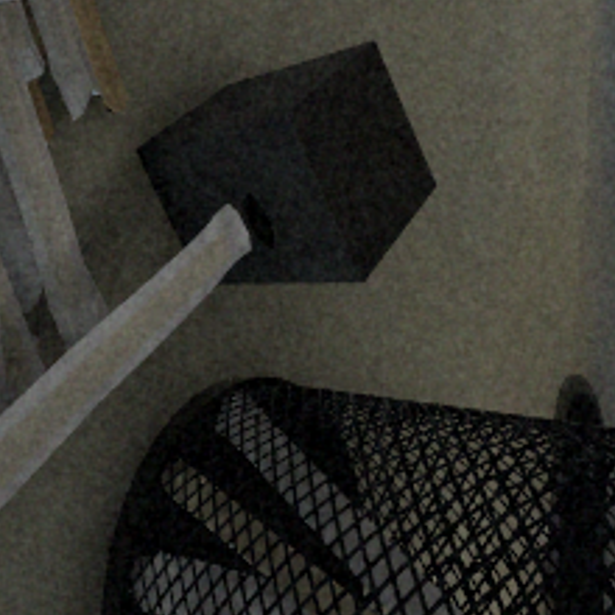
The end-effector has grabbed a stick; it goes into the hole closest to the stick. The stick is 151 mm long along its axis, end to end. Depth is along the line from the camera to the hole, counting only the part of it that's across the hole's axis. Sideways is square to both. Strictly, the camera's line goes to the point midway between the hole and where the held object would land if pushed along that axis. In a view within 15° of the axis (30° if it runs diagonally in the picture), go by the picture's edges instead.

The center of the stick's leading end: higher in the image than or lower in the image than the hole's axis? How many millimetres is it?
Higher, 1.9 mm

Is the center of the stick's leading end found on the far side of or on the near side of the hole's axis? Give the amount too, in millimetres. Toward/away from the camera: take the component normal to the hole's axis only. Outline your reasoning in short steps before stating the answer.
Leading end at (240, 224), hole at (258, 220)
Gap along the axis ≈ 7.4 mm
Pushed straight in, it lands at (260, 206)
Its miss has a component of 11.5 px to the near side
Scale that way ≈ 3.43 px/mm
Offset = 11.5 / 3.43 = 3.4 mm
Answer: Near side, 3.4 mm
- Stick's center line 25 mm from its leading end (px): (163, 299)
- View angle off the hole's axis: 46°
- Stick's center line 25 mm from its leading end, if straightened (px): (162, 298)
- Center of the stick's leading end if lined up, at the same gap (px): (239, 239)
